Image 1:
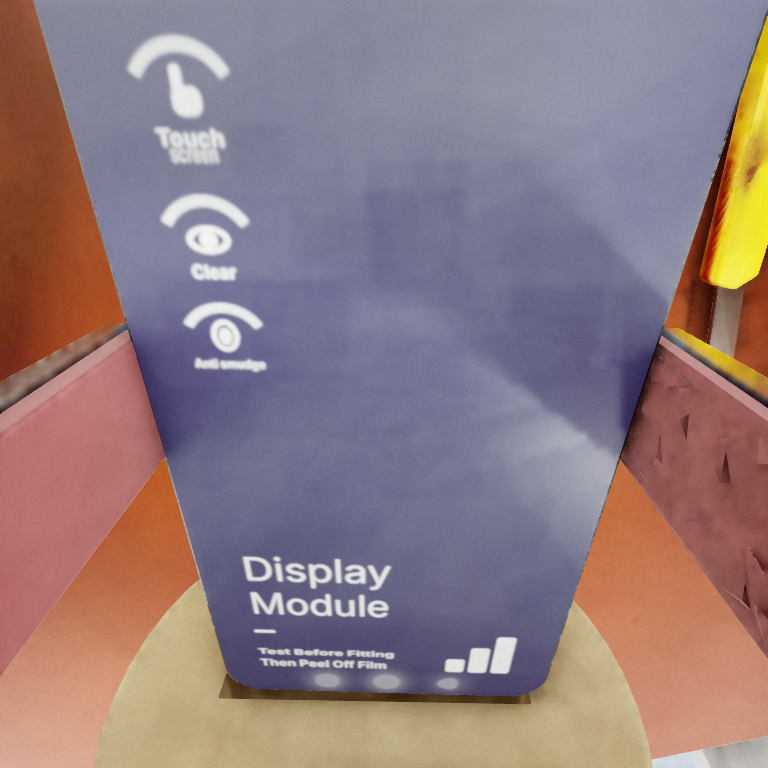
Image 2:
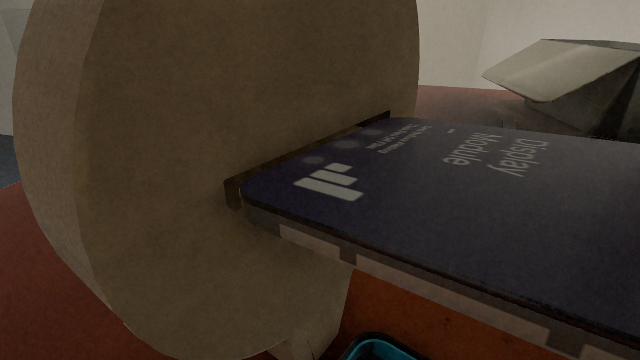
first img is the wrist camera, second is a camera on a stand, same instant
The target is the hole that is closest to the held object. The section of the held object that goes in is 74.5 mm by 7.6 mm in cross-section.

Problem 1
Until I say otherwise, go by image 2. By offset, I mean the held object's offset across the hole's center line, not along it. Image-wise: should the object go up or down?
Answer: Up

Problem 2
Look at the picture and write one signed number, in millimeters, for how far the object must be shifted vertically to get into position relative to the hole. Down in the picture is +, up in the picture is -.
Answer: -1.1 mm

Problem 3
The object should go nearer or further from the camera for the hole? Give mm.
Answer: Further, 2.3 mm.

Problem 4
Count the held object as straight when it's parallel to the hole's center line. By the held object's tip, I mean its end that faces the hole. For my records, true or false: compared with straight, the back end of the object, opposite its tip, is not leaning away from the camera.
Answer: True

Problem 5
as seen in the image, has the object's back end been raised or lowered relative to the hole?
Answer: it's been raised.
